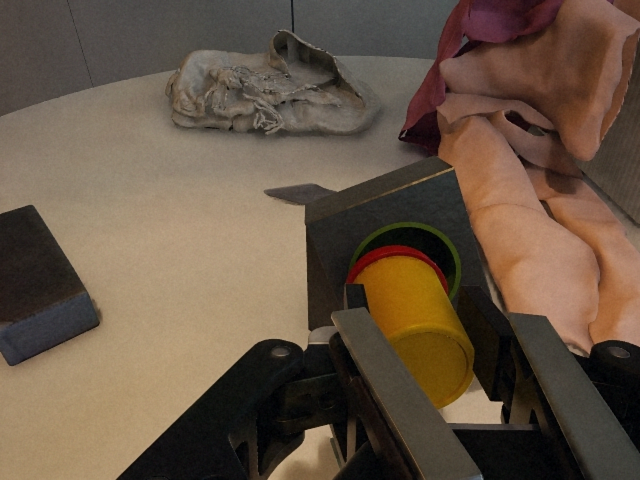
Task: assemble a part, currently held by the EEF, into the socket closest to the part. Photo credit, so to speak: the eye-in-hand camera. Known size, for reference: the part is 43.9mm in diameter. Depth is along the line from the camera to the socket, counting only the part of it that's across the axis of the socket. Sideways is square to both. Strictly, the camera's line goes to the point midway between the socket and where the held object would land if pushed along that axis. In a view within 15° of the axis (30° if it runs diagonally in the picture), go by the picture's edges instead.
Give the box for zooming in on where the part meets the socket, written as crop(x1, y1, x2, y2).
crop(270, 150, 530, 410)
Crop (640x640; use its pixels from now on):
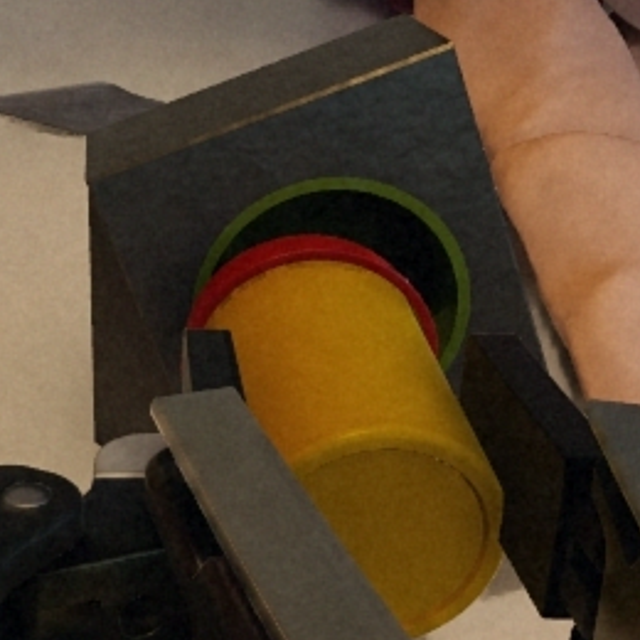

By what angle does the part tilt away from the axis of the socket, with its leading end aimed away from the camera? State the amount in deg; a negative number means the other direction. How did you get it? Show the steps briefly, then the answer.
If it were straight, the part would be seen about 27° from end-on
It's seen about 30° from end-on
Its tail end leans 30 - 27 = 3° further from the camera, so its leading end points nearer to the camera
So: -3

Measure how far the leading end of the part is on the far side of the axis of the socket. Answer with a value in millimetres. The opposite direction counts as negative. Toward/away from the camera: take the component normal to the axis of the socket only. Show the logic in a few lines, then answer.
Leading end at (300, 341), socket at (331, 310)
Gap along the axis ≈ 1.9 mm
Pushed straight in, it lands at (298, 336)
Its miss has a component of 11.6 px further from the camera
Scale that way ≈ 5.08 px/mm
Offset = 11.6 / 5.08 = 2.3 mm
So: 2.3

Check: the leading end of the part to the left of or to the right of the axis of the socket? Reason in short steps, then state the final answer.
Leading end at (300, 341), socket at (331, 310)
Gap along the axis ≈ 1.9 mm
Pushed straight in, it lands at (298, 336)
Its miss has a component of 40.0 px to the left
Scale that way ≈ 5.63 px/mm
Offset = 40.0 / 5.63 = 7.1 mm
So: Left

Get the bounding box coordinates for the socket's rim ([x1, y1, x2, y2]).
[205, 190, 457, 423]

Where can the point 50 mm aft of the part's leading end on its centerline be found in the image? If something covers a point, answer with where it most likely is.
(364, 513)

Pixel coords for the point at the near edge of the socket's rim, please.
(283, 200)

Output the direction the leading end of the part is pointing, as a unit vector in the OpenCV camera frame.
[-0.03, -0.38, 0.92]

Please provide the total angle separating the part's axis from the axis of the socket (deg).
4°
